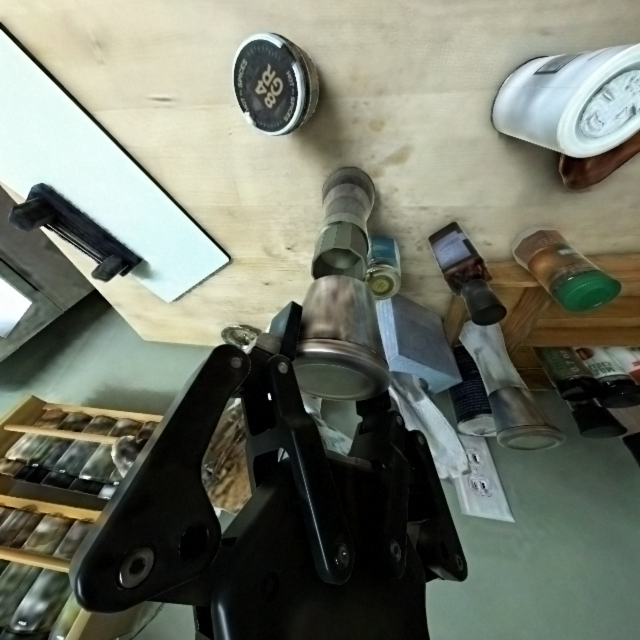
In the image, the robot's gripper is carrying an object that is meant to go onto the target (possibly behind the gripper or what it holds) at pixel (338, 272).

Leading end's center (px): (339, 300)
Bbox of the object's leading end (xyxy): [306, 273, 375, 321]
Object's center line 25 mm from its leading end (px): (336, 329)
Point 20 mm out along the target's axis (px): (336, 288)
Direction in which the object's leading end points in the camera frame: [0.14, -0.79, 0.59]
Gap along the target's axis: 24.3 mm
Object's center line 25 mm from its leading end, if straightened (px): (337, 326)
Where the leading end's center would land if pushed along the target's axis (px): (341, 280)
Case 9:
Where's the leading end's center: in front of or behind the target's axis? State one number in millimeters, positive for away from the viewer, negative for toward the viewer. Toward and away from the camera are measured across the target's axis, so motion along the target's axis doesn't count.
+7.0
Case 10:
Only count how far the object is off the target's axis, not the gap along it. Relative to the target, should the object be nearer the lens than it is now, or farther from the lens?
Nearer
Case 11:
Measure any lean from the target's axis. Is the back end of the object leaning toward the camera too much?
No
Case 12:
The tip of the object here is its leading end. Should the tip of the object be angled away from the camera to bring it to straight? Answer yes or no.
yes
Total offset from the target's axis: 7.6 mm
